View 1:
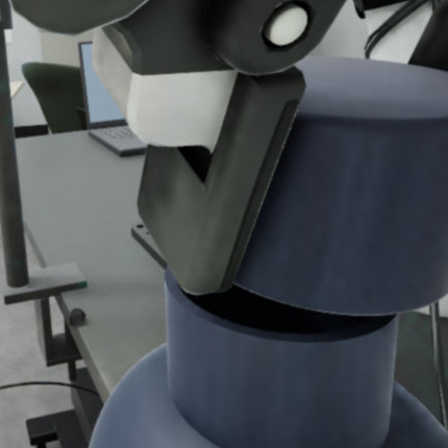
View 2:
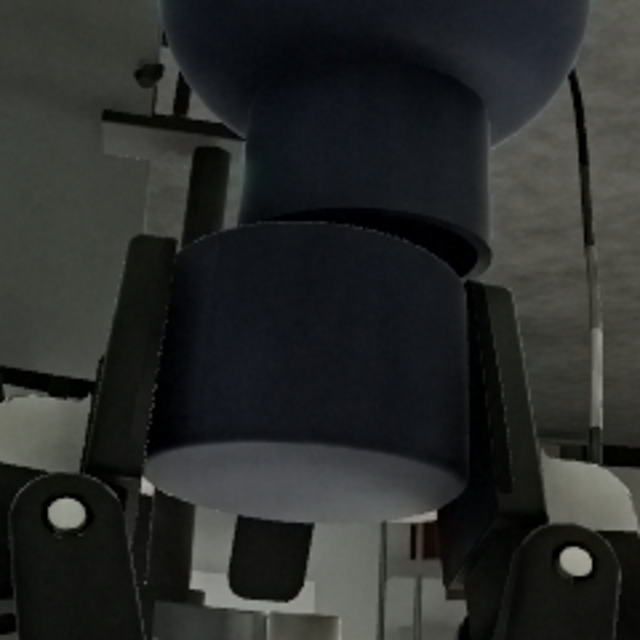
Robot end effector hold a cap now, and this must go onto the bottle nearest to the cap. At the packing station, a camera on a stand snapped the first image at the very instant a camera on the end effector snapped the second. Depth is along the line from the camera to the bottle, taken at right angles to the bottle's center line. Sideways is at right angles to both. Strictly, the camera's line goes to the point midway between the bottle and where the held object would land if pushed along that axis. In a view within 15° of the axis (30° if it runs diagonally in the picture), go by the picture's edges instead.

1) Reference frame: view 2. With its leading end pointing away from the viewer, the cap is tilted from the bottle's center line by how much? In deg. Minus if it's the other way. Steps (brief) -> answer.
If it were straight, the cap would be seen about 72° from end-on
It's seen about 64° from end-on
Its rear end leans 72 - 64 = 8° toward the viewer, so its leading end points away from the viewer
So: 8
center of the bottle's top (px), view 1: (272, 279)
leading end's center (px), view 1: (304, 239)
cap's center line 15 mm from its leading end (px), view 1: (317, 159)
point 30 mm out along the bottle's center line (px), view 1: (276, 106)
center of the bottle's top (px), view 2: (363, 258)
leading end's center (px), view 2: (313, 294)
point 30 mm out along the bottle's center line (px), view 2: (355, 468)
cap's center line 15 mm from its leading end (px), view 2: (307, 394)
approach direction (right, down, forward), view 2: [0.03, -0.86, 0.51]
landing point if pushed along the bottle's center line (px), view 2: (316, 255)
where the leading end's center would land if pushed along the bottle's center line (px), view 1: (303, 269)
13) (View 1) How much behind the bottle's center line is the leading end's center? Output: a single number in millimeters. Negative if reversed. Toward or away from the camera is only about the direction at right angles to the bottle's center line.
4.7
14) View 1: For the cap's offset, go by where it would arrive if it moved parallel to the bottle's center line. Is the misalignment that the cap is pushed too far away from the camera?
Yes
